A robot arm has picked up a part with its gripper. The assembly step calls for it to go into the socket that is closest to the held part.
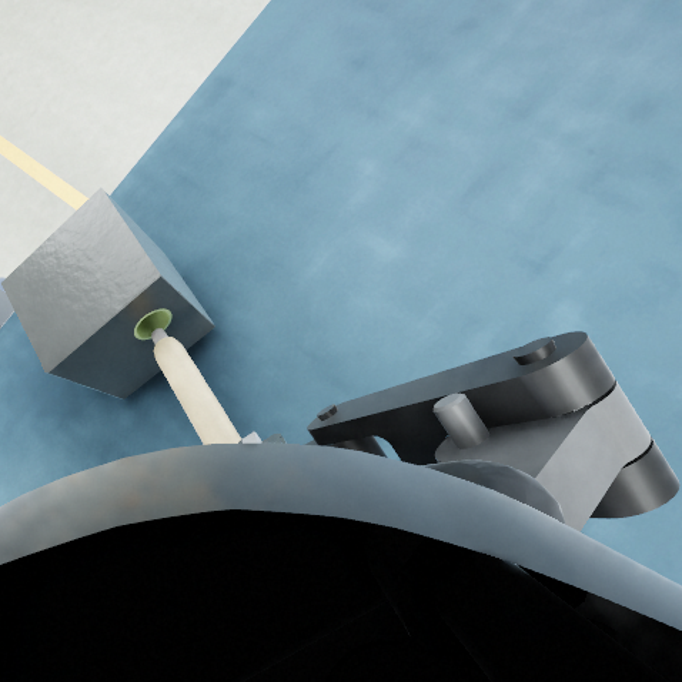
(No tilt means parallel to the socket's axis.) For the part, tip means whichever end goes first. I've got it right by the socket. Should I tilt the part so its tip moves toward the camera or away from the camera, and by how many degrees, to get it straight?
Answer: Tip toward the camera, 5°

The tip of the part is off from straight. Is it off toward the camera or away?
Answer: away

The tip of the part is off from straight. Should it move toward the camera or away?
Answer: toward

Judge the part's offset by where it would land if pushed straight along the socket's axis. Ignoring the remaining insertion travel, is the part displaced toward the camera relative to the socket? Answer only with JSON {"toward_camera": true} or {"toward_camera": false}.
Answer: {"toward_camera": false}

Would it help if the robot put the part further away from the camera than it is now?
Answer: No

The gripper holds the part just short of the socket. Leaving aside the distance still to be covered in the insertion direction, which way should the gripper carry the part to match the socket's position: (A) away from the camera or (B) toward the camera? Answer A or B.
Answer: B
